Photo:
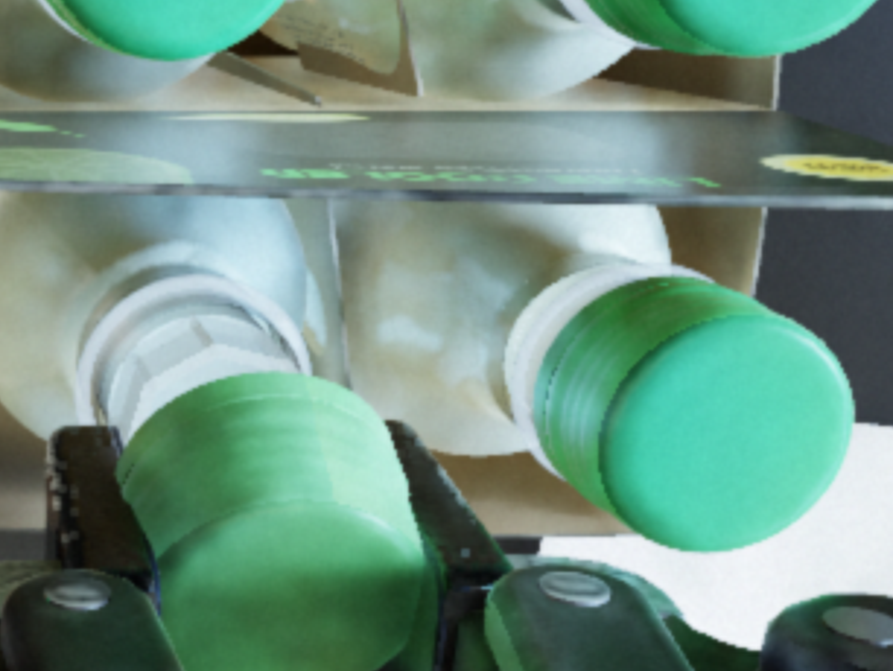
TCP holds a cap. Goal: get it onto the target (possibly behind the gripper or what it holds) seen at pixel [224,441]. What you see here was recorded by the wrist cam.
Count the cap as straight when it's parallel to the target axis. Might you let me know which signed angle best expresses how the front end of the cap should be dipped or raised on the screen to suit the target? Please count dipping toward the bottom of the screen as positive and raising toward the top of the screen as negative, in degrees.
+22°
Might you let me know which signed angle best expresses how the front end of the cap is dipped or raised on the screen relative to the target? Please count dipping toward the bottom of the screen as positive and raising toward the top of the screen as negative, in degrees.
-22°
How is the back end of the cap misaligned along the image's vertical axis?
Tilted down
